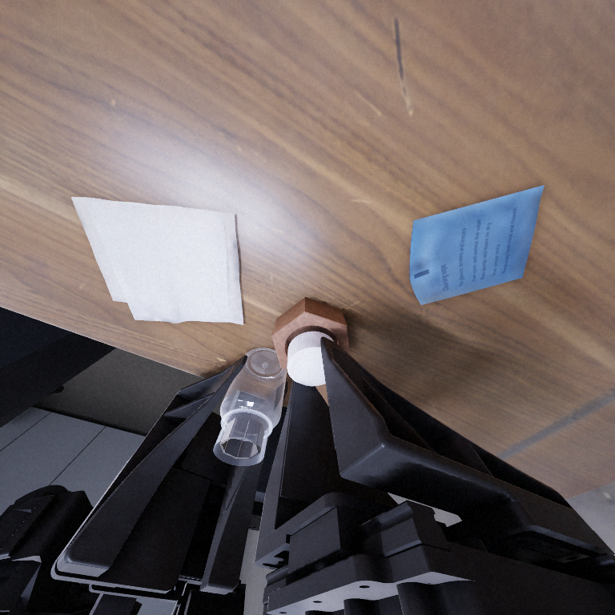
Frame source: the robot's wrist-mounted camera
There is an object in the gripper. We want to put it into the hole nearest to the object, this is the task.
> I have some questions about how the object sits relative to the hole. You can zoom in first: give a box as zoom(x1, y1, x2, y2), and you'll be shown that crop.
zoom(250, 280, 360, 390)
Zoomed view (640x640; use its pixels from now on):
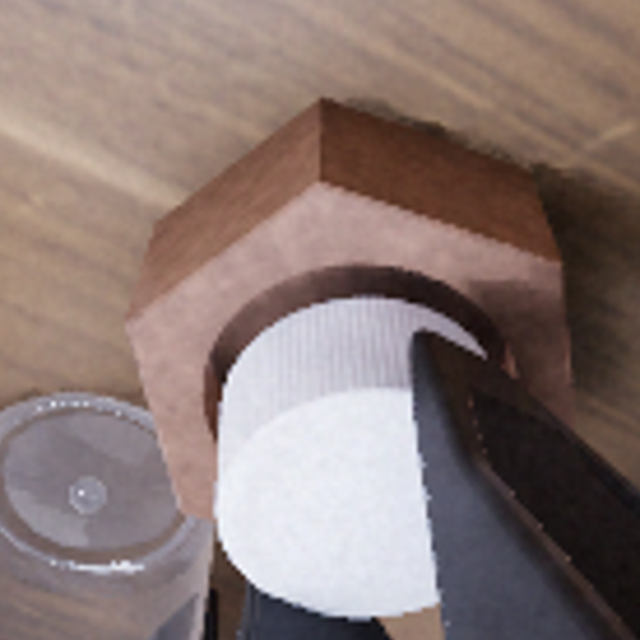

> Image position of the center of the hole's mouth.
(359, 398)

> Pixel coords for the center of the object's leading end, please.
(360, 411)

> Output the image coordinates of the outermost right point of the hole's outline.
(517, 394)

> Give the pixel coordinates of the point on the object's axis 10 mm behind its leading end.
(366, 465)

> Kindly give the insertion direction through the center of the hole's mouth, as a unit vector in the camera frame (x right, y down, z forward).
[0.00, -0.44, 0.90]

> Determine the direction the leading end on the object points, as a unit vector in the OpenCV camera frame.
[-0.05, -0.47, 0.88]

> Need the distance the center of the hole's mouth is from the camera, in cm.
14.9 cm

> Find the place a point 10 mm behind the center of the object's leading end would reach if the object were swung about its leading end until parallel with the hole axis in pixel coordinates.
(362, 464)

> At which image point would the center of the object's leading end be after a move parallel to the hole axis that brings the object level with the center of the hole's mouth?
(360, 398)

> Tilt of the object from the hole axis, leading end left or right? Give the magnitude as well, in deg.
3° left

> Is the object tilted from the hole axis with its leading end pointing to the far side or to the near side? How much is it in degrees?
2° to the near side
